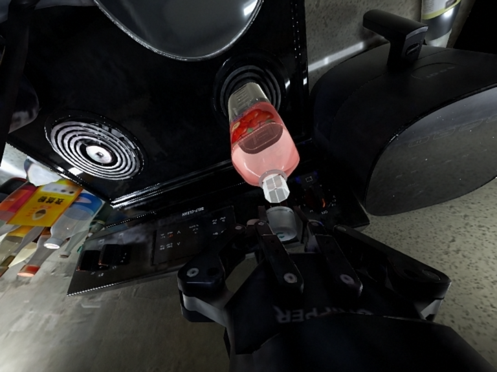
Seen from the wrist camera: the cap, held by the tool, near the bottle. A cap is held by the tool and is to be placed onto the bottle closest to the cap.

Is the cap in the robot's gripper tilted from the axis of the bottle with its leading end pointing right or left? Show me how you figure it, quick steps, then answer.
Leading end at (278, 214)
20 mm back along its center line: (281, 231)
If it were straight, that would be at (283, 231)
The difference has a component of 2.3 px left
At about 1.03 px/mm, that's 2.3 / 1.03 = 2.2 mm
Its rear end leans asin(2.2 / 20) = 6° that way, so its leading end points right
Answer: Right
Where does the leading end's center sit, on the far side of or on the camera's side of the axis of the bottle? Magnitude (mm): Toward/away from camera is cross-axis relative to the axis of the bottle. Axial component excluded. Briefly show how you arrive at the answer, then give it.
Leading end at (278, 214), bottle at (277, 195)
Gap along the axis ≈ 14.0 mm
Pushed straight on, it lands at (275, 204)
Its miss has a component of 7.9 px away from the camera
Scale that way ≈ 0.55 px/mm
Offset = 7.9 / 0.55 = 14.4 mm
Answer: 14.4 mm to the far side
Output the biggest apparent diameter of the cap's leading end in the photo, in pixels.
30
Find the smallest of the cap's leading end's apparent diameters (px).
16
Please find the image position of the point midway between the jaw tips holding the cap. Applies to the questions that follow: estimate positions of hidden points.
(277, 214)
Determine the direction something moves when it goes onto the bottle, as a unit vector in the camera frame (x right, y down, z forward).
[-0.11, -0.71, 0.70]
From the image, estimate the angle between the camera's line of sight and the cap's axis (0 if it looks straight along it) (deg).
58
